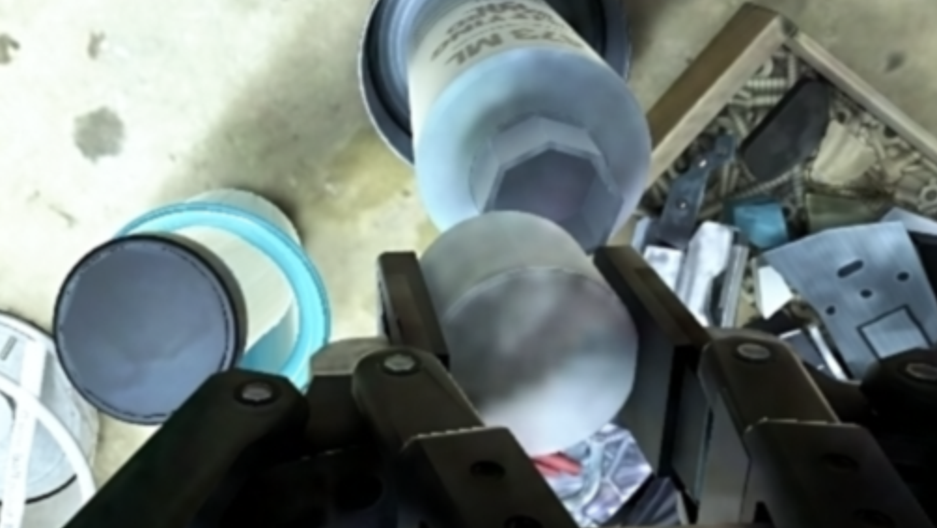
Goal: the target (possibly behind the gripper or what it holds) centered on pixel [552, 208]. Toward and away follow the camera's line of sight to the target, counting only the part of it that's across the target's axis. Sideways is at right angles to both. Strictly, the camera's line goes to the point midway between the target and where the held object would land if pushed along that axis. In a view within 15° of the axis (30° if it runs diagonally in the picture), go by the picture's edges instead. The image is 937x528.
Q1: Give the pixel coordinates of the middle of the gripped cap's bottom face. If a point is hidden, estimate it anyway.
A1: (499, 297)

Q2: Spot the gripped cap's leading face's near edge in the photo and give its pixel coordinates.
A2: (470, 216)

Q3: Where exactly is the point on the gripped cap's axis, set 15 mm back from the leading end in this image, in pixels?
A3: (518, 336)

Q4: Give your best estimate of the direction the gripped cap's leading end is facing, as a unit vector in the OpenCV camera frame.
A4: [0.00, -0.37, 0.93]

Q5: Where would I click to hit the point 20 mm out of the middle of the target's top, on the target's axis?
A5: (569, 246)

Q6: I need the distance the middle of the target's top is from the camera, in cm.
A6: 20.1 cm

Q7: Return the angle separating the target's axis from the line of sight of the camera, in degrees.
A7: 21.5

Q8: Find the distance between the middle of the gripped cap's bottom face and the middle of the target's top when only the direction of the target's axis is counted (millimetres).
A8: 26.7

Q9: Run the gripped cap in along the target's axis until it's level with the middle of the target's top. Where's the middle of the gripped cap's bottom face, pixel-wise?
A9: (485, 241)

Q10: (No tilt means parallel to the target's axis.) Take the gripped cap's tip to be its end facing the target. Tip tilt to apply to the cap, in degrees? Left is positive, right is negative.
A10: -5.5°

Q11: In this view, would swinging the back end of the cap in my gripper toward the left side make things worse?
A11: No

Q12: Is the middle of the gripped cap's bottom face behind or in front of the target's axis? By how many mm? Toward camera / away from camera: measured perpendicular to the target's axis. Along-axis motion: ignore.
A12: 2.4 mm behind

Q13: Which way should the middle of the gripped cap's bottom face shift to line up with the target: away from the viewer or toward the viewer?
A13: toward

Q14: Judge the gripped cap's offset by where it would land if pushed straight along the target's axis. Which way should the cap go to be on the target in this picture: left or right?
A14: right

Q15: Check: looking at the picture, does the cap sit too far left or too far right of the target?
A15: Too far left

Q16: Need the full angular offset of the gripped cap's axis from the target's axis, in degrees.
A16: 5.7
